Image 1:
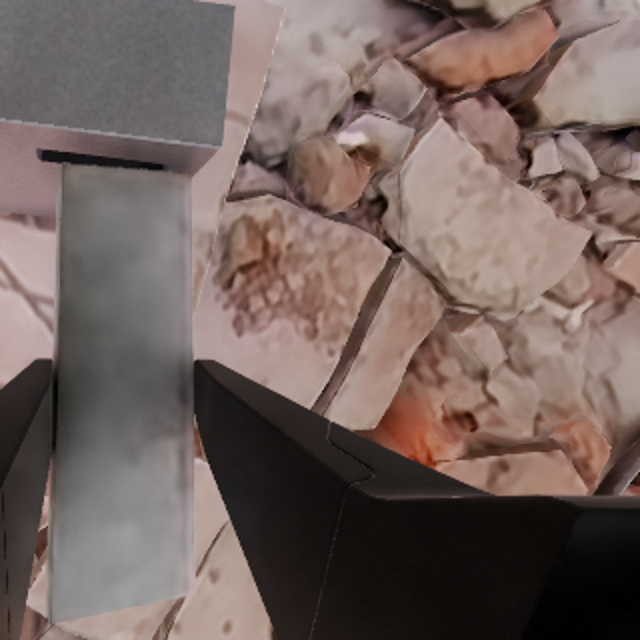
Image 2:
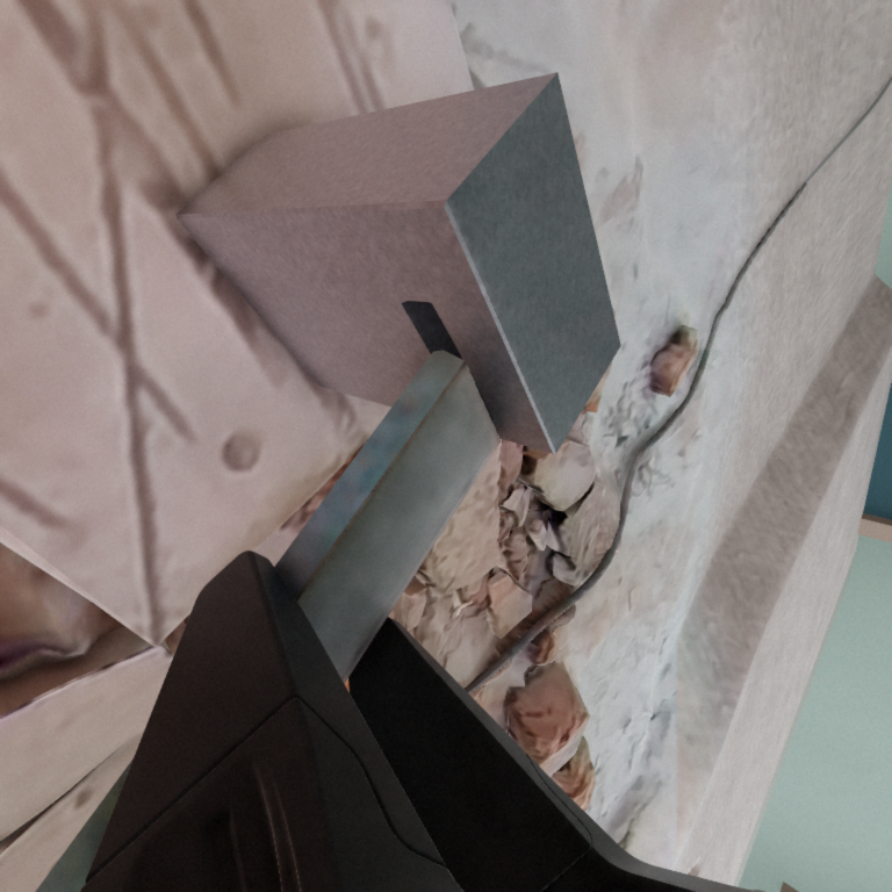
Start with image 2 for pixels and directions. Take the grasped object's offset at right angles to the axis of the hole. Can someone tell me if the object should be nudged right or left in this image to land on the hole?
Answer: It should be nudged left.
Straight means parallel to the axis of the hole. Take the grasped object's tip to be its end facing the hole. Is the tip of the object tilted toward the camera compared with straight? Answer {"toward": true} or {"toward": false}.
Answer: {"toward": true}
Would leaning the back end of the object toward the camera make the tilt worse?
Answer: No
